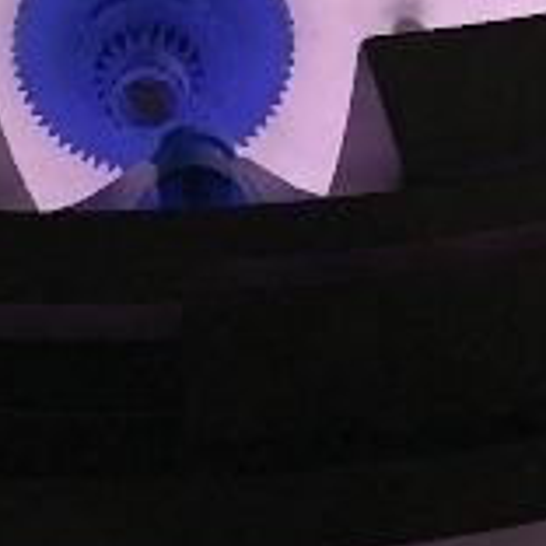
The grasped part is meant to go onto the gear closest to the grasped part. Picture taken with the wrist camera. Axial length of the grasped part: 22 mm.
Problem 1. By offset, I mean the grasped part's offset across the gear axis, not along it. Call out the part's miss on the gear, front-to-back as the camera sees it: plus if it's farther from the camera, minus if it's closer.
+1.5 mm

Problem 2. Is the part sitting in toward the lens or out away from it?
out

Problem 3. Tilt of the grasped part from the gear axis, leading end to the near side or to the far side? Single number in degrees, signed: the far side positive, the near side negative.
-3

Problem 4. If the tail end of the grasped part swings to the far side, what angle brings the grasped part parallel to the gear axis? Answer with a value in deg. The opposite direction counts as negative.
-3
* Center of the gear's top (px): [147, 101]
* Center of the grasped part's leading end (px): [193, 161]
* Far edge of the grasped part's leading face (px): [193, 198]
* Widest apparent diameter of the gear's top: 81 px
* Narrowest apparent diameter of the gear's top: 73 px
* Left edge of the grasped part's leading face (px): [149, 161]
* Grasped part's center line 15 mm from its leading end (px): [194, 203]
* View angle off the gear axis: 20°
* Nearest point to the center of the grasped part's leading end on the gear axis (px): [143, 153]
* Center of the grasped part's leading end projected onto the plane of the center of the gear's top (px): [190, 108]
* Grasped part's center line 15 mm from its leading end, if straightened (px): [196, 198]
